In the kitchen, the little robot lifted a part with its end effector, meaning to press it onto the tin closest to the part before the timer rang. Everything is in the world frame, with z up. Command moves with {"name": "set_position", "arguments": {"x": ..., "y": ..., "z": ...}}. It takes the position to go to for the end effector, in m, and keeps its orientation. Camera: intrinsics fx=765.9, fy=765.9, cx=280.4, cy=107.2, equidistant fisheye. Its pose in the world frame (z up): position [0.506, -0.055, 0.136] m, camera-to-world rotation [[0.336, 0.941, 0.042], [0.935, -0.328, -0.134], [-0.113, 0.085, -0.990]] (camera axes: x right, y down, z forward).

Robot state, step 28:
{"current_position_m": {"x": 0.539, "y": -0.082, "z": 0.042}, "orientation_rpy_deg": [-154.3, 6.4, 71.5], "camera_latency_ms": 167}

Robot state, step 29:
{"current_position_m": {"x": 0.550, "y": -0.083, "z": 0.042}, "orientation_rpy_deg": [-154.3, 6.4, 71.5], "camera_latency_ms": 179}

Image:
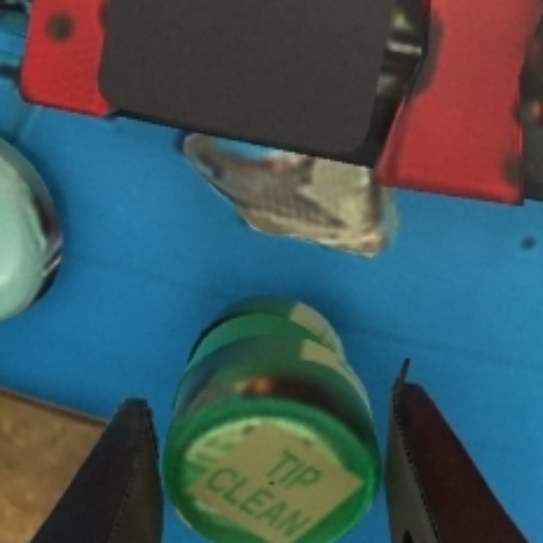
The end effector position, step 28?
{"x": 0.539, "y": -0.082, "z": 0.042}

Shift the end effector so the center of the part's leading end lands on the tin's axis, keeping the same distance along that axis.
{"name": "set_position", "arguments": {"x": 0.551, "y": -0.087, "z": 0.042}}

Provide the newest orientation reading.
[-154.3, 6.4, 71.5]
